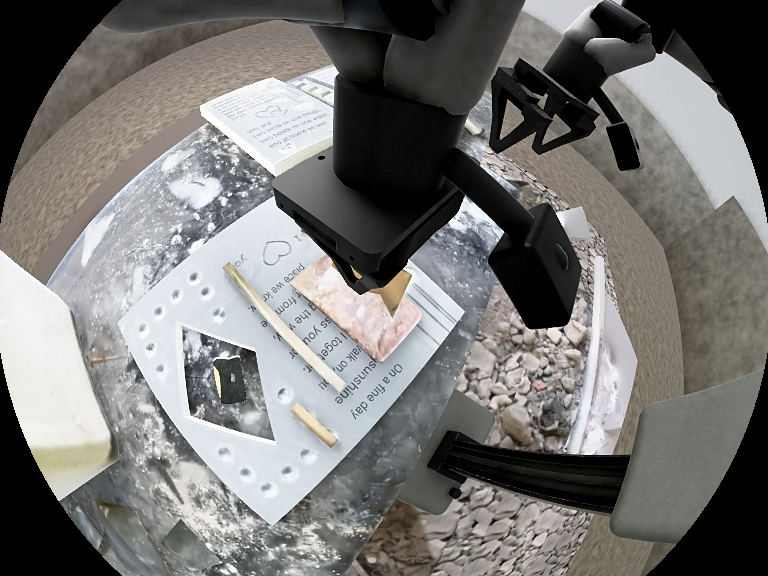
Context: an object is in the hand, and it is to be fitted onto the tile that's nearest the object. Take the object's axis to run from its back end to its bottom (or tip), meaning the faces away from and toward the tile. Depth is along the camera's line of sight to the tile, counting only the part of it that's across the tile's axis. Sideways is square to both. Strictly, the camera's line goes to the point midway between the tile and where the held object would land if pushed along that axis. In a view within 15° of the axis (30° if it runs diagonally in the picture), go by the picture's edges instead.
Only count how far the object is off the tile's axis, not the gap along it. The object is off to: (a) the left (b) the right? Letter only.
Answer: b
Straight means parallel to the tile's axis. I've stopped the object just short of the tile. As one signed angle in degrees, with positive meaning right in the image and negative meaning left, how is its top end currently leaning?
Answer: -6°
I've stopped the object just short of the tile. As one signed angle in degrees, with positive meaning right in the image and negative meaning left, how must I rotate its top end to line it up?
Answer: 6°
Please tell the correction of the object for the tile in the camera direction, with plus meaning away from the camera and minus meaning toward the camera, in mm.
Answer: -9.7 mm
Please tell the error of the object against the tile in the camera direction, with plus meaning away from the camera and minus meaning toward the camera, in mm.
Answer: +9.7 mm
